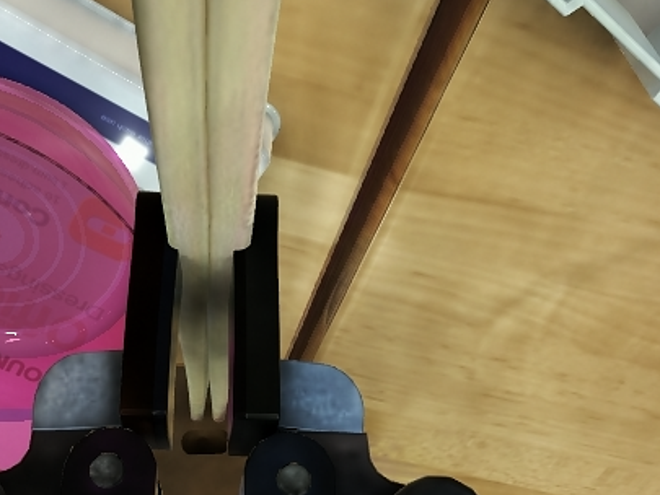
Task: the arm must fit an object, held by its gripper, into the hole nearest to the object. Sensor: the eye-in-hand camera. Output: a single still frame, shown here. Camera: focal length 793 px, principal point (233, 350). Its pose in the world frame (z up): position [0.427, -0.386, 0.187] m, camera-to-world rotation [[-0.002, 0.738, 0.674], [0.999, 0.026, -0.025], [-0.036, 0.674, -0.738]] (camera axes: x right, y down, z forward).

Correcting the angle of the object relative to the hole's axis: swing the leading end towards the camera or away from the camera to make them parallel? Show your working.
Leading end at (208, 417)
50 mm back along its center line: (208, 378)
If it were straight, that would be at (194, 325)
The difference has a component of 49.2 px towards the camera
At about 3.26 px/mm, that's 49.2 / 3.26 = 15.1 mm
Its back end leans asin(15.1 / 50) = 18° that way, so its leading end points away from the camera
Final answer: Towards

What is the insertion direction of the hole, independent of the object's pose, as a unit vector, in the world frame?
[0.97, 0.04, -0.25]

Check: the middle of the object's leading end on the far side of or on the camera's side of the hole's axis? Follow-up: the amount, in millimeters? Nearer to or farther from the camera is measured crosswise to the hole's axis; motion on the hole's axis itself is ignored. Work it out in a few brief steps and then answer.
Leading end at (208, 417), hole at (205, 441)
Gap along the axis ≈ 1.6 mm
Pushed straight in, it lands at (208, 419)
Its miss has a component of 21.7 px away from the camera
Scale that way ≈ 2.85 px/mm
Offset = 21.7 / 2.85 = 7.6 mm
Final answer: 7.6 mm to the far side

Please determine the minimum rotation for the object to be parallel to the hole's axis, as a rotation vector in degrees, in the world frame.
[2, -17, 5]

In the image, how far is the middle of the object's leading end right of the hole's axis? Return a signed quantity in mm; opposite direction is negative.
1.9

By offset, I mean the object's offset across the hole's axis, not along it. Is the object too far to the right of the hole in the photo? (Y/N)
Y

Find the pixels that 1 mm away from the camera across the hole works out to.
2.9

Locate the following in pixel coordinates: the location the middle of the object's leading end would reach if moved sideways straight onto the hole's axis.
(205, 439)
